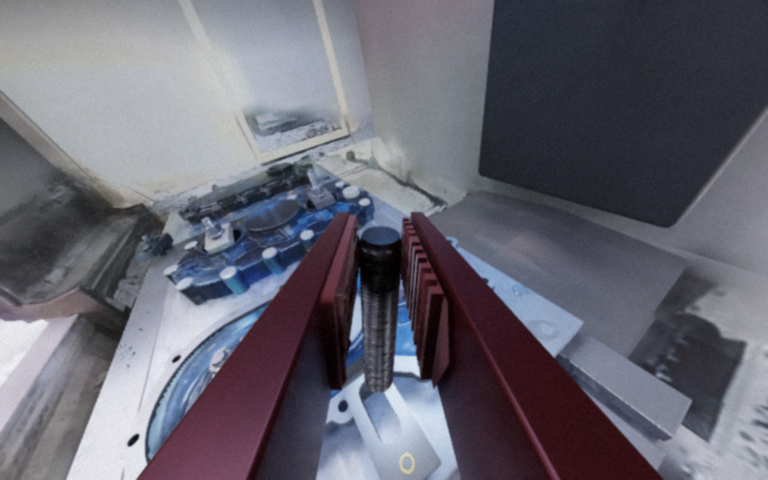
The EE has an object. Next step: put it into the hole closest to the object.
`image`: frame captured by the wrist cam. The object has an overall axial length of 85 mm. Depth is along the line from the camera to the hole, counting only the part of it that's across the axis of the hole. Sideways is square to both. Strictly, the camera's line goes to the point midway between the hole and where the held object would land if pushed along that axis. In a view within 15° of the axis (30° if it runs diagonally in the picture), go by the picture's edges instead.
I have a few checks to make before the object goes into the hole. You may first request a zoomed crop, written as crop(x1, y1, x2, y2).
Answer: crop(300, 240, 540, 480)
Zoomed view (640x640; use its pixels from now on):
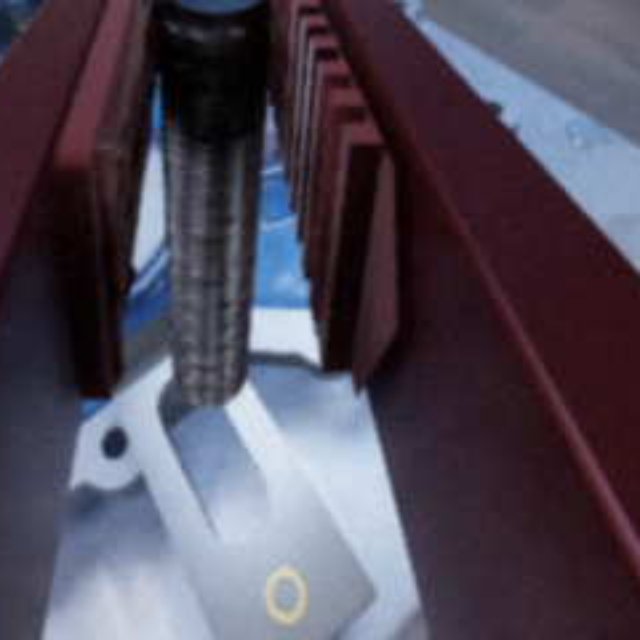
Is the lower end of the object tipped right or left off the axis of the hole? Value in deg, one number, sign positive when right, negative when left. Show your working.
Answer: Lower end at (209, 366)
50 mm back along its center line: (212, 186)
If it were straight, that would be at (146, 228)
The difference has a component of 79.2 px right
At about 6.91 px/mm, that's 79.2 / 6.91 = 11.5 mm
Its tail end leans asin(11.5 / 50) = 13° that way, so its lower end points left
So: -13
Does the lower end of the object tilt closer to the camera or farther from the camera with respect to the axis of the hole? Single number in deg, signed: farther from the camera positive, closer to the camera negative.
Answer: -1
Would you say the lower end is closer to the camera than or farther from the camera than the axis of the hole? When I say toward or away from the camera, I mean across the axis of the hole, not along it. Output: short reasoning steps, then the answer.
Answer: Lower end at (209, 366), hole at (210, 450)
Gap along the axis ≈ 89.8 mm
Pushed straight in, it lands at (266, 489)
Its miss has a component of 68.0 px closer to the camera
Scale that way ≈ 3.92 px/mm
Offset = 68.0 / 3.92 = 17.3 mm
So: Closer
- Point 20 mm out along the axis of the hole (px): (197, 428)
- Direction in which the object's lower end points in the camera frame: [-0.02, 0.86, 0.51]
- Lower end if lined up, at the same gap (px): (133, 319)
